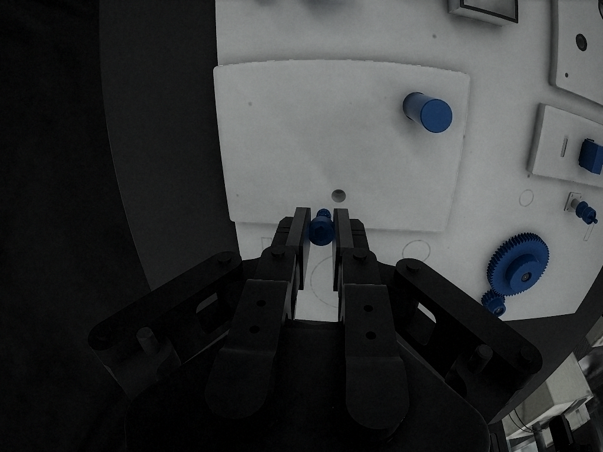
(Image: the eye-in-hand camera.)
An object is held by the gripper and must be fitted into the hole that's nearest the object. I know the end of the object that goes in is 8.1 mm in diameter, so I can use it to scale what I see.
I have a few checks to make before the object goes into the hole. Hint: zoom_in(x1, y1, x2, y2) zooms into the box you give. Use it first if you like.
zoom_in(280, 180, 380, 280)
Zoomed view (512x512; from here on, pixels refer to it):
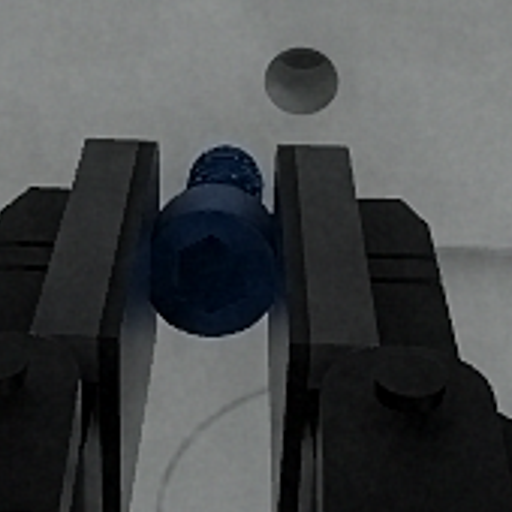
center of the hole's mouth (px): (301, 82)
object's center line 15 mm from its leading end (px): (218, 227)
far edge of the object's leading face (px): (223, 217)
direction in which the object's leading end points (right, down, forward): [0.12, -0.34, 0.93]
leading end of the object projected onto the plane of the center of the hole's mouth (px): (238, 88)
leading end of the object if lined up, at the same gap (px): (297, 174)
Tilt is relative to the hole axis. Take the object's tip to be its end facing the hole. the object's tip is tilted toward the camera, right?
no
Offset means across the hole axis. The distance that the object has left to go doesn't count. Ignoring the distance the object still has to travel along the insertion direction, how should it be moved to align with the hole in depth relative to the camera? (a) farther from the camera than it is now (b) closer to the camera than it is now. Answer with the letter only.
b
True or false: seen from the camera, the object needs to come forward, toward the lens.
True
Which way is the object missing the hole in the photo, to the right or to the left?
It's missing it to the left.
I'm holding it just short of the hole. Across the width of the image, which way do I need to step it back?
To the right.
